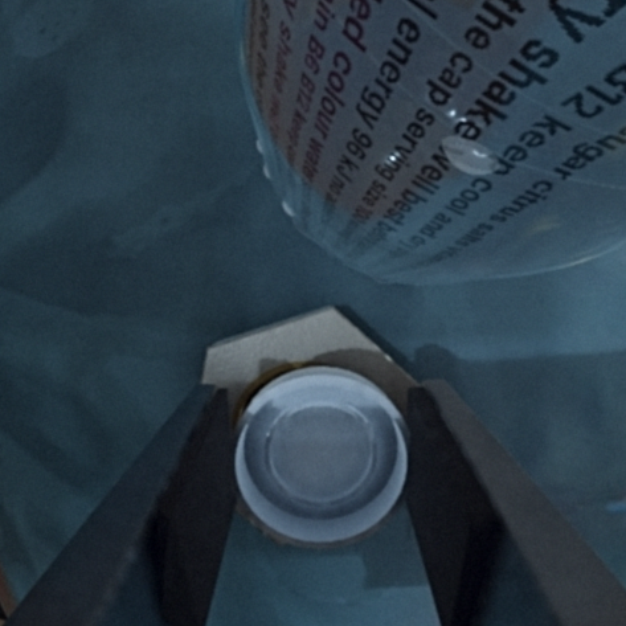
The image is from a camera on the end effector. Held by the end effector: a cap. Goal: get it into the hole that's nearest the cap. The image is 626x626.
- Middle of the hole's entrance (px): [305, 435]
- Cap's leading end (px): [320, 448]
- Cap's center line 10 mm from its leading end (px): [321, 463]
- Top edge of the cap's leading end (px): [321, 366]
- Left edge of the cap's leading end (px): [237, 446]
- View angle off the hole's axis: 16 degrees
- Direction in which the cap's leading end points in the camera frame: [0.03, 0.04, 1.00]
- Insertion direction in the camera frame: [0.01, 0.03, 1.00]
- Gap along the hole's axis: 30 mm
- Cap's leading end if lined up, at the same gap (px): [306, 474]
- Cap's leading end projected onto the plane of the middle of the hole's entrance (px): [316, 414]

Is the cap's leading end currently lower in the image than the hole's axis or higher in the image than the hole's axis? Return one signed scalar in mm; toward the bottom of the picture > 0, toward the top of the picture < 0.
-6

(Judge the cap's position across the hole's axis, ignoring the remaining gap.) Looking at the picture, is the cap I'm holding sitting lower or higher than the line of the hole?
higher

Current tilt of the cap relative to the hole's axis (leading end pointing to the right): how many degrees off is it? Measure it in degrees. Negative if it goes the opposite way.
2

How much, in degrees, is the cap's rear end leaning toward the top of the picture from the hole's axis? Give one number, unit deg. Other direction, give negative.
1
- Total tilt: 2 degrees
